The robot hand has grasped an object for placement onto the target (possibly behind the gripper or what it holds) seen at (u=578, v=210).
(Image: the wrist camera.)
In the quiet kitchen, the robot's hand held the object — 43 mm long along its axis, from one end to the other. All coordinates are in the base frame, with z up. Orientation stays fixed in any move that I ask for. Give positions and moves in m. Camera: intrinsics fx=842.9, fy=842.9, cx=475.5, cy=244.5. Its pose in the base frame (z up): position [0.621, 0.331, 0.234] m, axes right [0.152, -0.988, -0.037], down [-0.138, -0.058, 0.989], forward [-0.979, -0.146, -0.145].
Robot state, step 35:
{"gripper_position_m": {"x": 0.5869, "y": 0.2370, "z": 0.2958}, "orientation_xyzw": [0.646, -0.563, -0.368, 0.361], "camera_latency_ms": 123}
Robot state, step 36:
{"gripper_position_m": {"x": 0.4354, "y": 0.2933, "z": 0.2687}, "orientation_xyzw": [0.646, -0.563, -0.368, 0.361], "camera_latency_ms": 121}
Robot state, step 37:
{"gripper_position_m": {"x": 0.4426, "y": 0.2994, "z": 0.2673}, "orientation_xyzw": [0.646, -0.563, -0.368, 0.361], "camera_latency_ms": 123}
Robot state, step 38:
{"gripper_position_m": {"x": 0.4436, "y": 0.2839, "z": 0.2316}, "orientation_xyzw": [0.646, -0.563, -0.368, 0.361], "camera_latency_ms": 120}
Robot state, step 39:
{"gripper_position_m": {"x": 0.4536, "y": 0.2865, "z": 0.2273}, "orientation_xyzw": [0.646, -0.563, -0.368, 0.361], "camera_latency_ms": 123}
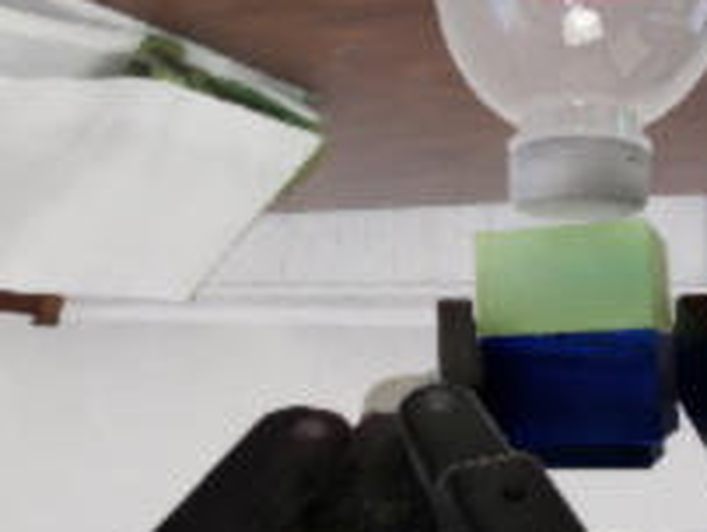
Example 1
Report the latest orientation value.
[0.646, -0.563, -0.368, 0.361]

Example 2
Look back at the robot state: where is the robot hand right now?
{"x": 0.4536, "y": 0.2865, "z": 0.2273}

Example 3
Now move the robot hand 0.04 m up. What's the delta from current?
{"x": 0.0000, "y": 0.0000, "z": 0.0400}
